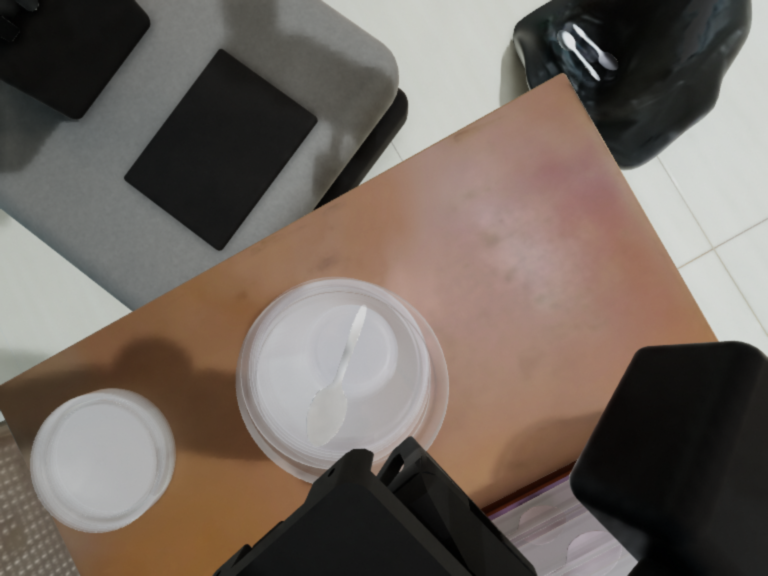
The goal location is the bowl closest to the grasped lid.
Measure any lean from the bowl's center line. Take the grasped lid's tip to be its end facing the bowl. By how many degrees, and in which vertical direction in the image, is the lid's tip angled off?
6.3° up

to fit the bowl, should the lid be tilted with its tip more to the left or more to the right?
left

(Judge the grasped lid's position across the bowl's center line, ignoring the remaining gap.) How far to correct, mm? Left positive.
6.7 mm

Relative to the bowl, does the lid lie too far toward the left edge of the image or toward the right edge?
It lies too far toward the right edge.

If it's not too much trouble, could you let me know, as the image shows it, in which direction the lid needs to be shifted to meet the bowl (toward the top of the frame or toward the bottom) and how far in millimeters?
Toward the top of the frame, 2.9 mm
